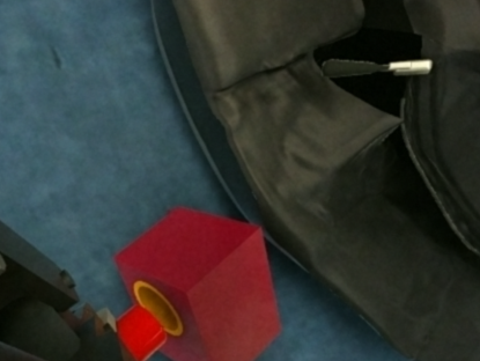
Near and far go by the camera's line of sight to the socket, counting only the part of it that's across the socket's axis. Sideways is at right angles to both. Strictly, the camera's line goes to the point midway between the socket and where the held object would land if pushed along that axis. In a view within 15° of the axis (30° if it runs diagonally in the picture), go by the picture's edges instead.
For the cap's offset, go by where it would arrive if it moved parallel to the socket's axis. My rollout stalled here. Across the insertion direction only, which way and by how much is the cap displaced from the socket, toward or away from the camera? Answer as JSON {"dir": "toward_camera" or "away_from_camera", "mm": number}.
{"dir": "toward_camera", "mm": 10.5}
